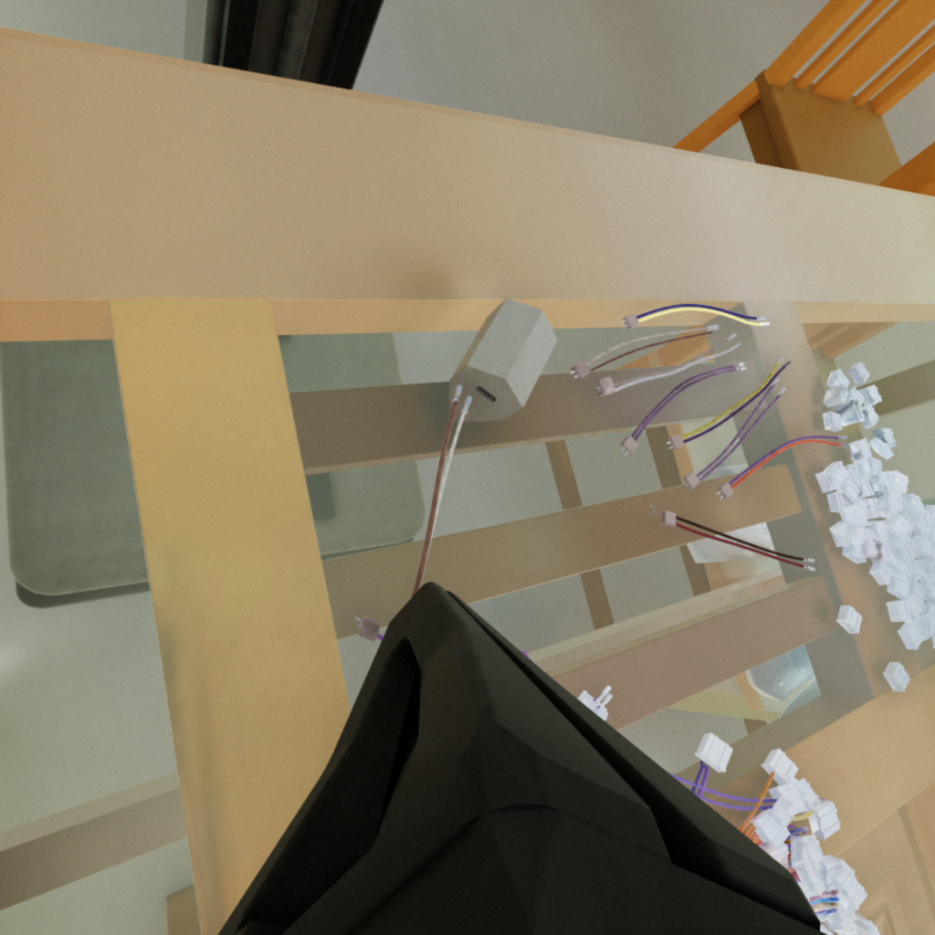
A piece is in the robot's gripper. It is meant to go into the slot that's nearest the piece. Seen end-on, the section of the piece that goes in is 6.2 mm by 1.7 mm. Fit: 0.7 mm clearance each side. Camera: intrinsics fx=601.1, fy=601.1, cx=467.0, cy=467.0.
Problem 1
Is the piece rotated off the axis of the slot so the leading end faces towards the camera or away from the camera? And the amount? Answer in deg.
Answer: 17° away
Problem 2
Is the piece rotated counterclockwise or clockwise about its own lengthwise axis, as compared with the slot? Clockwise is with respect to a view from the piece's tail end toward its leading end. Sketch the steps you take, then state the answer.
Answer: Across its leading end, its midline runs from [458, 384] to [471, 398]
Matched to the slot, that would run from [456, 386] to [473, 396]
So it's rolled about 17° clockwise
Answer: clockwise
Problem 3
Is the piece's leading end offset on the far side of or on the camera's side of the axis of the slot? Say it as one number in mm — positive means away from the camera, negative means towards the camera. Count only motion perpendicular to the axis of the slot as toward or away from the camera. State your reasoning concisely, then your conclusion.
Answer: Leading end at [464, 391], slot at [485, 393]
Gap along the axis ≈ 3.7 mm
Pushed straight in, it lands at [470, 382]
Its miss has a component of 2.3 px towards the camera
Scale that way ≈ 1.82 px/mm
Offset = 2.3 / 1.82 = 1.3 mm
Answer: -1.3
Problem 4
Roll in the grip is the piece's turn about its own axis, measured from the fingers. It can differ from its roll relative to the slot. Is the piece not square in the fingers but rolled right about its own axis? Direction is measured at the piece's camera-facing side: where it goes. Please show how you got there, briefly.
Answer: Across its leading end, its midline runs from [458, 384] to [471, 398]
Square in the fingers, that would run from [456, 385] to [472, 397]
So it's rolled about 12° right
Answer: yes
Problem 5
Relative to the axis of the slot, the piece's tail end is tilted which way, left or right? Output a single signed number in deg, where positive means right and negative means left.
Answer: 10
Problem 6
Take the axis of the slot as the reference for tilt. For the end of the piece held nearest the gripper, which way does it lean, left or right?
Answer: right
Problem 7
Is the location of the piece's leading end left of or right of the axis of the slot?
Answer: left
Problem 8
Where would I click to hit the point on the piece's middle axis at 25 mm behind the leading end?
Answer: [449, 450]
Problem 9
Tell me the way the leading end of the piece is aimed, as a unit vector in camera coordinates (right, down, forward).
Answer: [0.17, -0.73, 0.66]
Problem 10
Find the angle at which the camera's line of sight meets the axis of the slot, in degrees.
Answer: 57
